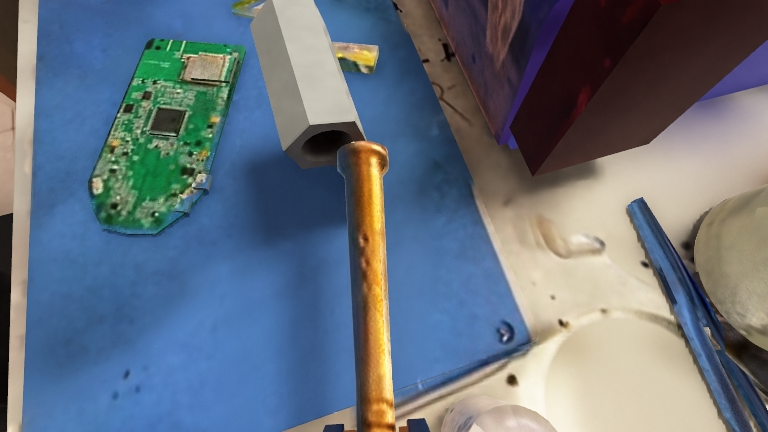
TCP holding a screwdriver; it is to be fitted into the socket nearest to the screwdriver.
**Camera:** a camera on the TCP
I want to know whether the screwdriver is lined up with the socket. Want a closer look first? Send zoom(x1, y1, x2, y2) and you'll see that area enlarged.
zoom(270, 40, 540, 310)
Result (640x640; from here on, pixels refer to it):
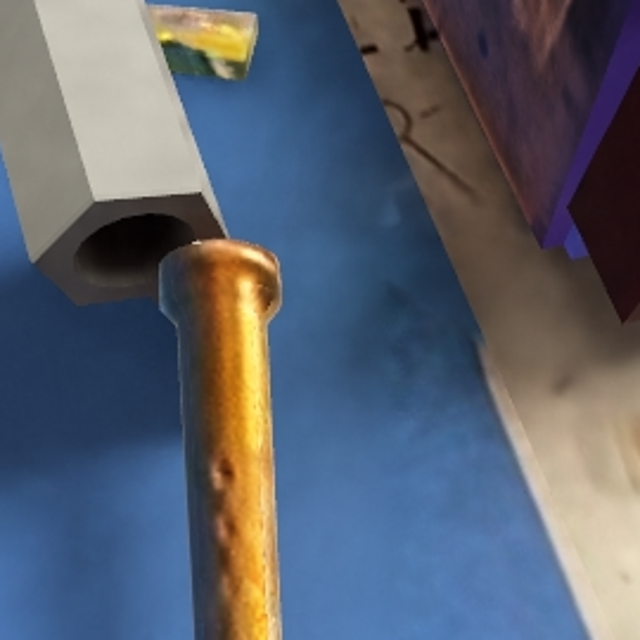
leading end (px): [218, 258]
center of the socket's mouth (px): [135, 252]
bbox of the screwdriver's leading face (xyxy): [158, 230, 278, 282]
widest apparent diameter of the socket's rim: 126 px
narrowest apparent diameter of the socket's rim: 69 px
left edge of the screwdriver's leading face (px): [158, 262]
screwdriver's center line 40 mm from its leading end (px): [234, 581]
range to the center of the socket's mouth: 11.8 cm
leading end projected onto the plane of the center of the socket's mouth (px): [209, 232]
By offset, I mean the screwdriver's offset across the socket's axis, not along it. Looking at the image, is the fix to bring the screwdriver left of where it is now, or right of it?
The fix is to bring it left.
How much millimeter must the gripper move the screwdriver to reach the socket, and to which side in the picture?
9.7 mm to the left
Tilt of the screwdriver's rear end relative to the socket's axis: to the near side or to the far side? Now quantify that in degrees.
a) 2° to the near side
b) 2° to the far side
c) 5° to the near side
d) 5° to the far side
d
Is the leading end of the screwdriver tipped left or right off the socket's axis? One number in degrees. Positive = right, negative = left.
15
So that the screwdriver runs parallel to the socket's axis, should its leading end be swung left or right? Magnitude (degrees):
left, 15°
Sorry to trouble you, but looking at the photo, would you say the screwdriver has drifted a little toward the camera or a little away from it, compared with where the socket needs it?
away
